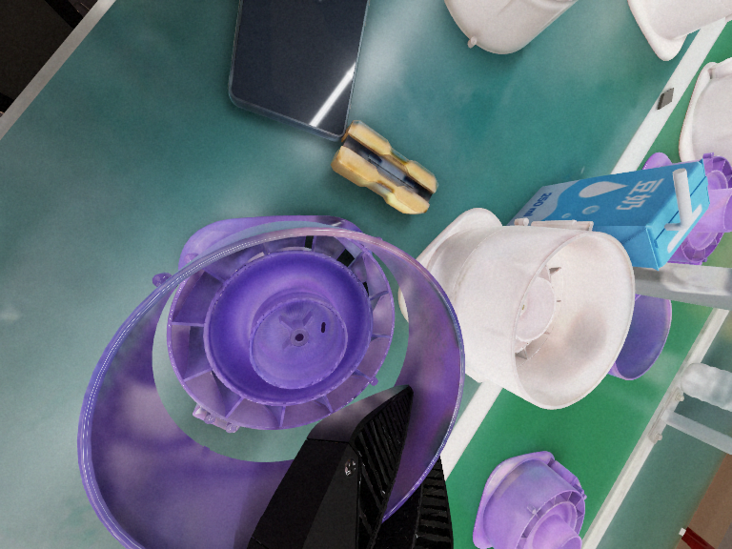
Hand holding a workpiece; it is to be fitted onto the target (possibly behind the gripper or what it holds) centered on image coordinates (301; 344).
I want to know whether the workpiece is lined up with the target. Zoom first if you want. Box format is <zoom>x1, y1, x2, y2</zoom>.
<zoom>110, 130, 520, 540</zoom>
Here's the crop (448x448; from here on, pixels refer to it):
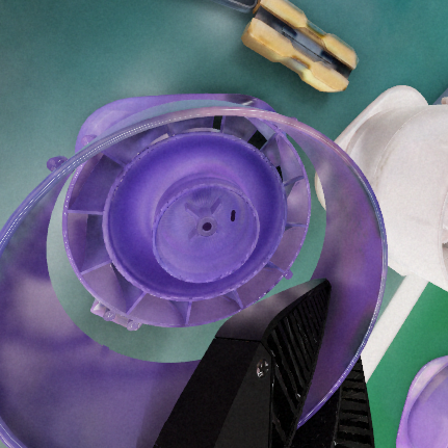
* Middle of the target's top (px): [209, 234]
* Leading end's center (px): [211, 238]
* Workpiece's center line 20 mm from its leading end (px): [217, 260]
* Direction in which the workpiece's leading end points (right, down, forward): [-0.37, -0.14, 0.92]
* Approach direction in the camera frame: [-0.35, -0.16, 0.92]
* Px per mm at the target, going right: 2.2
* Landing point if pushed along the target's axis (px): [210, 235]

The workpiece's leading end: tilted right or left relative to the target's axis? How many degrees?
1° left

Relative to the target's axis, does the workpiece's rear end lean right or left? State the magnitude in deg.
1° right
